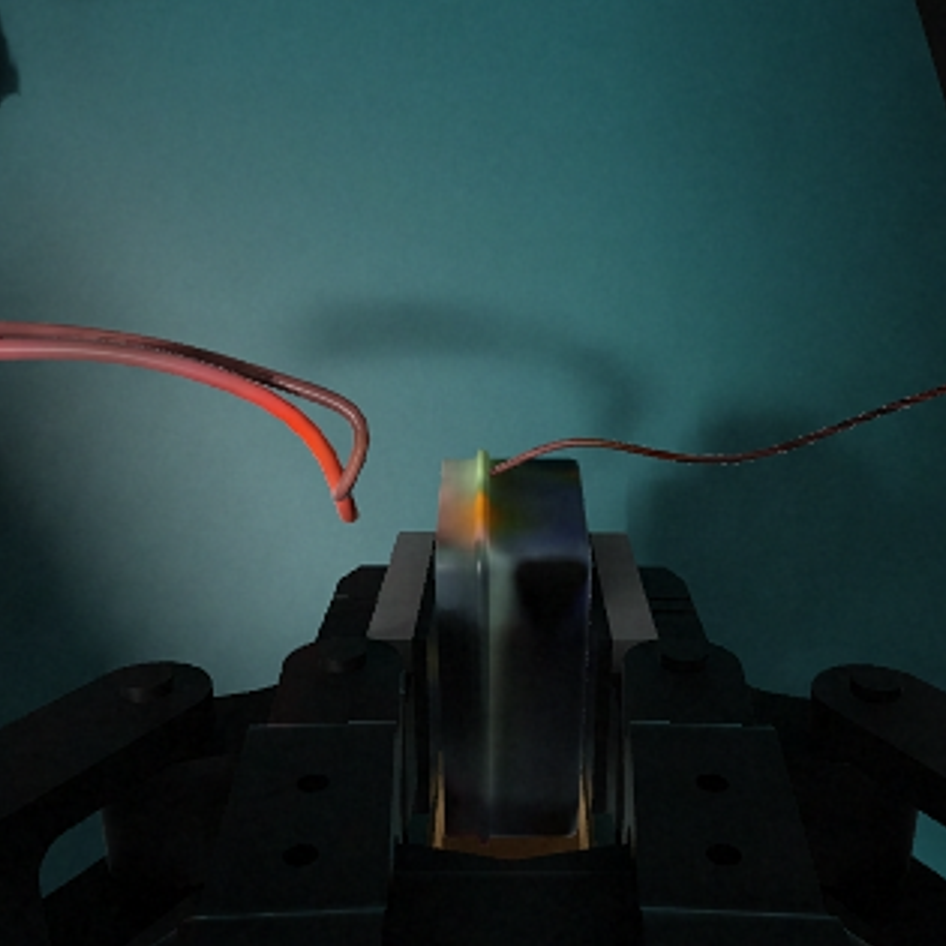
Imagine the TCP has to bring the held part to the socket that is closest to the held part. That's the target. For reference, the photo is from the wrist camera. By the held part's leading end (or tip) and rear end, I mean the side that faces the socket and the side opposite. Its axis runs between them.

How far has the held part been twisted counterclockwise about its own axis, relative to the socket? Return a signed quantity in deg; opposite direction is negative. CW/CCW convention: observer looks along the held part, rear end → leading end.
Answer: 1
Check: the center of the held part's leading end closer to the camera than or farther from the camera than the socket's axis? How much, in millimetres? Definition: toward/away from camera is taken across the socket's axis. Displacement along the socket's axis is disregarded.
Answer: 0.3 mm closer
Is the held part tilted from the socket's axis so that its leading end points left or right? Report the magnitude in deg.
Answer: 0 degrees
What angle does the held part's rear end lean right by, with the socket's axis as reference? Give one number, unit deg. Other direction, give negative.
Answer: 0
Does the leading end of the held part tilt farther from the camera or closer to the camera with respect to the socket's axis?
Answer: Farther
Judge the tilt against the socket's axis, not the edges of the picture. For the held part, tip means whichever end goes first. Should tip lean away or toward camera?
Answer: toward
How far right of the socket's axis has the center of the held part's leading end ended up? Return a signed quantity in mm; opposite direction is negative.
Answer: -0.2
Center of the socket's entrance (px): (511, 812)
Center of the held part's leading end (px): (509, 784)
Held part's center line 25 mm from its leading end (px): (509, 644)
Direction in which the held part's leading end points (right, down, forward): [-0.01, 0.83, 0.55]
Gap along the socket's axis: 5.3 mm
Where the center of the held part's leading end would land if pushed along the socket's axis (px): (509, 814)
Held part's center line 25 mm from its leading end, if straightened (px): (507, 630)
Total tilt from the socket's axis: 8 degrees
